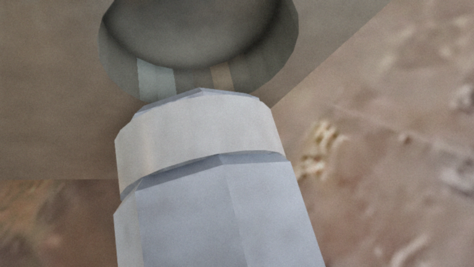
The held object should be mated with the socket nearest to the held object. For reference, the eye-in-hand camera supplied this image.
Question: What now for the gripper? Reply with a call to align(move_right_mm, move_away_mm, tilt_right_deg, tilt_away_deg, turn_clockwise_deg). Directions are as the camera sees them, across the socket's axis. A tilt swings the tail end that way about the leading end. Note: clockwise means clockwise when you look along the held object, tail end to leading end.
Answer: align(4.0, -10.8, -2, -4, 0)
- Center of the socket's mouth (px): (204, 54)
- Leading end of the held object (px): (194, 122)
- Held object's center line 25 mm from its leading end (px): (224, 261)
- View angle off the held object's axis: 64°
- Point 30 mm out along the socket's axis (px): (244, 239)
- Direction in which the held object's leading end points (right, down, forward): [-0.25, -0.90, 0.37]
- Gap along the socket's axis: 6 mm
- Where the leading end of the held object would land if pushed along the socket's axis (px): (189, 95)
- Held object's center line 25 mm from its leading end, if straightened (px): (218, 262)
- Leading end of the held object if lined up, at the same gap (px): (210, 85)
